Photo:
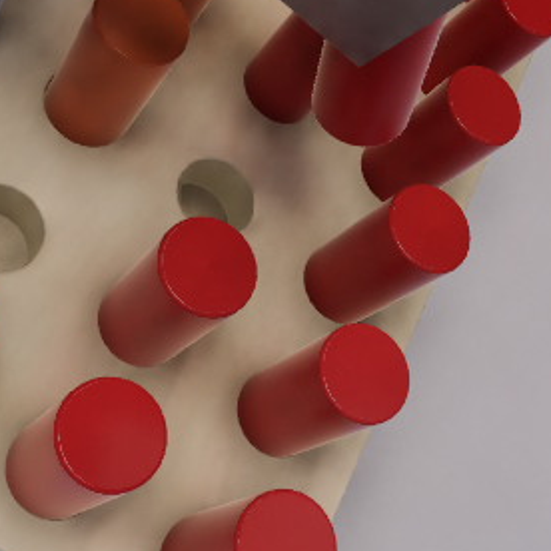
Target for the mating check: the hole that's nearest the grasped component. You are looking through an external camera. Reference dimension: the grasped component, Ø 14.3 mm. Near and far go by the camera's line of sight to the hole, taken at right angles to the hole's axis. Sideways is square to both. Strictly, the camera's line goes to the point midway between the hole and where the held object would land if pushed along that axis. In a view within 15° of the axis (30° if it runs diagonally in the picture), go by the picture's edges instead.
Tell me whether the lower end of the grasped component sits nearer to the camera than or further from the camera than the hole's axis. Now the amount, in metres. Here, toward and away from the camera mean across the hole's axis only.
0.0070 m further
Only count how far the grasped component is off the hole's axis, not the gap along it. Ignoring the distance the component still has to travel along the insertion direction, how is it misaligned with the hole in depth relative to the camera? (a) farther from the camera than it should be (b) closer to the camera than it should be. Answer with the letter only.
a
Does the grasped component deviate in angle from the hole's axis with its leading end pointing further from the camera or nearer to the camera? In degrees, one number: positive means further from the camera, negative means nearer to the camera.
6
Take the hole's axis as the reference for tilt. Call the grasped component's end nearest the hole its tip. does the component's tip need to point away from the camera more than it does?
no
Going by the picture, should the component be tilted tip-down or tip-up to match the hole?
tip-up
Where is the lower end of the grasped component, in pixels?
(360, 107)
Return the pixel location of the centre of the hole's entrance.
(217, 196)
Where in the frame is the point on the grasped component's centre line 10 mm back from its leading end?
(373, 63)
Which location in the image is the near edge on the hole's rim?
(190, 221)
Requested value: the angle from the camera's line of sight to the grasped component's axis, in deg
39
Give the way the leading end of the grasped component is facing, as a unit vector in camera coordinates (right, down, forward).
[-0.10, 0.50, 0.86]
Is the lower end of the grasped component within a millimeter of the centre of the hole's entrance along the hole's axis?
No
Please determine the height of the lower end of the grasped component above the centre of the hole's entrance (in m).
0.0344
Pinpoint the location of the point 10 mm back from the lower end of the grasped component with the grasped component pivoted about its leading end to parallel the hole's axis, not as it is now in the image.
(395, 76)
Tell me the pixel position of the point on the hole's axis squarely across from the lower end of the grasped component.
(307, 108)
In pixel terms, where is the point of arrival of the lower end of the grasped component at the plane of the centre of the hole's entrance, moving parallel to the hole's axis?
(263, 194)
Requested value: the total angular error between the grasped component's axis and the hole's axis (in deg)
20
